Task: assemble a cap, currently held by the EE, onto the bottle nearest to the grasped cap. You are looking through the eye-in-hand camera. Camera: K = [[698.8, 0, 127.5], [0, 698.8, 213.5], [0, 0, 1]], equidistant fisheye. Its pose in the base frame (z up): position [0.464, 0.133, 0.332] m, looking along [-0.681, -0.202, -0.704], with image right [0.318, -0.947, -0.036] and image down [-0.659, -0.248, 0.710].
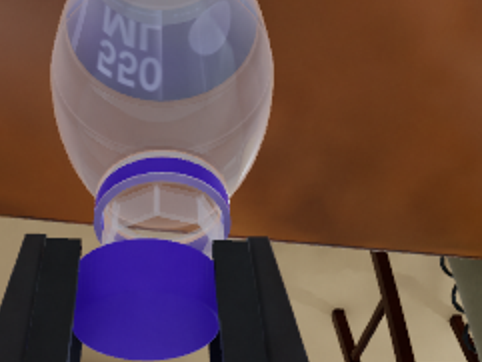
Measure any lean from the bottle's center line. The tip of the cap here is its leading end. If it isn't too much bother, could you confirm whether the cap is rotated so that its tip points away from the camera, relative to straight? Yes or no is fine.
No

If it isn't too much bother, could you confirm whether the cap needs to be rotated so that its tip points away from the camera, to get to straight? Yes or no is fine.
Yes

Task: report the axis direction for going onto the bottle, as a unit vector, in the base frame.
[0.00, 0.00, -1.00]

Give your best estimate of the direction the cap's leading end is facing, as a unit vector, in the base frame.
[0.10, 0.05, -0.99]

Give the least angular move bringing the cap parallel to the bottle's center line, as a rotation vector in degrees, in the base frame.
[-3, 6, 0]

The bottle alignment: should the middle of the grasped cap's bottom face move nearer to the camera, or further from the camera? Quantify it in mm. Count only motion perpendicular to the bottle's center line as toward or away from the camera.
nearer, 4 mm

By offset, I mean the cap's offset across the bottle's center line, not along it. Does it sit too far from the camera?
Yes.

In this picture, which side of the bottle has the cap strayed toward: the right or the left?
It has strayed toward the left.

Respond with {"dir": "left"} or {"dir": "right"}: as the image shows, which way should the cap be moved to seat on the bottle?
{"dir": "right"}

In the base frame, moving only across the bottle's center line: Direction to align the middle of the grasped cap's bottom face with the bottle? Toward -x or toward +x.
+x
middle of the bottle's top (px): [162, 255]
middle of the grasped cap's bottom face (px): [146, 282]
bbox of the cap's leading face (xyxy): [71, 237, 221, 319]
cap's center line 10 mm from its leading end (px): [145, 322]
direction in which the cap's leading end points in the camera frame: [0.02, -0.78, 0.62]
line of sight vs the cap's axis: 57 degrees
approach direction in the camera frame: [0.04, -0.71, 0.70]
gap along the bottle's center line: 5 mm
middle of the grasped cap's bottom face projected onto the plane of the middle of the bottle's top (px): [146, 265]
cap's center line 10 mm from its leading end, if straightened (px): [145, 319]
